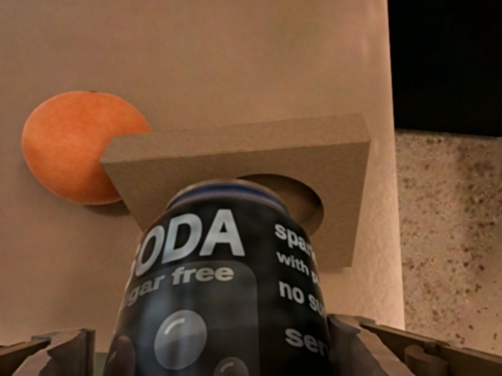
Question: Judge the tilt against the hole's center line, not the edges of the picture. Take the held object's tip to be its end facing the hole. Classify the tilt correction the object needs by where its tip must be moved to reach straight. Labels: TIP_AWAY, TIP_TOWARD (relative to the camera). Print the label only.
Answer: TIP_TOWARD

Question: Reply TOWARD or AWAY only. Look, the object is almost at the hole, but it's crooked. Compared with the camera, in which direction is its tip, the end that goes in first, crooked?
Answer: AWAY

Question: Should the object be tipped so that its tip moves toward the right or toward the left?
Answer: Its tip should move toward the right.

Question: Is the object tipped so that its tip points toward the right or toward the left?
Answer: Its tip points toward the left.

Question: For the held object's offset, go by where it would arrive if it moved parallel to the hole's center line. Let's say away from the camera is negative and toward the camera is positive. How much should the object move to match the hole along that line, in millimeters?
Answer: -20.4 mm

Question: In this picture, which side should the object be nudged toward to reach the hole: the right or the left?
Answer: It should be nudged toward the right.

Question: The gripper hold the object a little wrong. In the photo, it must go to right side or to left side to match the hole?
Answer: Right side

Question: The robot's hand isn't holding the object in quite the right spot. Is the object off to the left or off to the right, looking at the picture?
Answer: It's off to the left.
